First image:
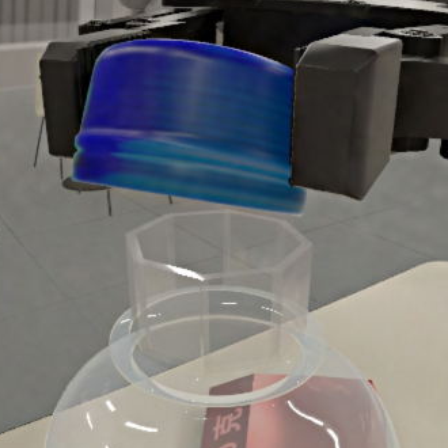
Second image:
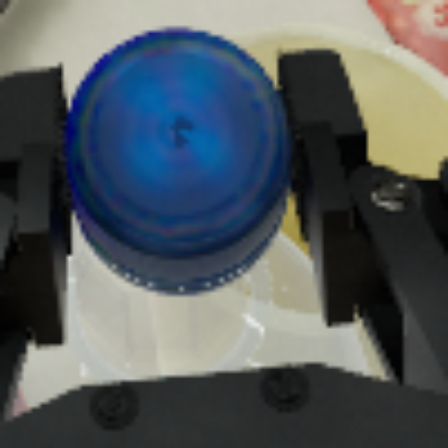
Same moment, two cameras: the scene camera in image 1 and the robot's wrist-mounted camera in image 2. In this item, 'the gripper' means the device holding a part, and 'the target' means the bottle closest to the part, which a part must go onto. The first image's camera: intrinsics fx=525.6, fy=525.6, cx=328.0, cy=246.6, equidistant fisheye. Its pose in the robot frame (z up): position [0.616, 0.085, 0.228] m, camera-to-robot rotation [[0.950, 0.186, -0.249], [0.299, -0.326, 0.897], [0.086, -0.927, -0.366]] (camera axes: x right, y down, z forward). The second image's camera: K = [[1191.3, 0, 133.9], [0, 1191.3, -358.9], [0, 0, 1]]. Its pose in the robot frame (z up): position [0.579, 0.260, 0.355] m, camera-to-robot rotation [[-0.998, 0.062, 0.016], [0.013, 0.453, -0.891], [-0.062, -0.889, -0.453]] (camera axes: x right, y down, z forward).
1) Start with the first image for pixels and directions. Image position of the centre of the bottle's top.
x=216, y=238
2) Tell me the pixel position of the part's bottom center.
x=186, y=198
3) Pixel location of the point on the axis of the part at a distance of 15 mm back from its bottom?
x=206, y=88
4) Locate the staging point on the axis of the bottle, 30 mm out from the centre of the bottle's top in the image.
x=225, y=13
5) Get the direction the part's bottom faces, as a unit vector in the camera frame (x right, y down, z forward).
[-0.16, 0.99, 0.05]
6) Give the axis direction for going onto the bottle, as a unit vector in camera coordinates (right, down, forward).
[-0.09, 0.93, 0.37]
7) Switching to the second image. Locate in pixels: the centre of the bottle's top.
x=157, y=220
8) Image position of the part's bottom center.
x=178, y=177
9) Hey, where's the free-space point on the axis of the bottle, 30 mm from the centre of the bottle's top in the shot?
x=145, y=70
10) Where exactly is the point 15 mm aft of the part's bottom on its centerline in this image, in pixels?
x=177, y=136
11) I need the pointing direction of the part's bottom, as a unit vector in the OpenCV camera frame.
[0.04, 0.70, 0.72]
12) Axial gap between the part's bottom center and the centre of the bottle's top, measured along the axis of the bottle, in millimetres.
6 mm
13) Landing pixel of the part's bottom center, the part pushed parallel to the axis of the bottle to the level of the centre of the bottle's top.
x=180, y=205
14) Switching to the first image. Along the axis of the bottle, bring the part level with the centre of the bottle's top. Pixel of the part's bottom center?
x=186, y=239
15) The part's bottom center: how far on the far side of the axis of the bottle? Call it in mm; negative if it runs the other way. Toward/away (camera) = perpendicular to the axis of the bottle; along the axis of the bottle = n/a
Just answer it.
0
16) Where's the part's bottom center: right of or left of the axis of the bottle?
Left
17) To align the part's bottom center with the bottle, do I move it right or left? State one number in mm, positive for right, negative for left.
+4
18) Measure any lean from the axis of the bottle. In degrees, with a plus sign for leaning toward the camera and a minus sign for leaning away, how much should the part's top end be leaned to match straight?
+17°
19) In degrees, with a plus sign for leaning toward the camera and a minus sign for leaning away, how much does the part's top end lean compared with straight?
-17°
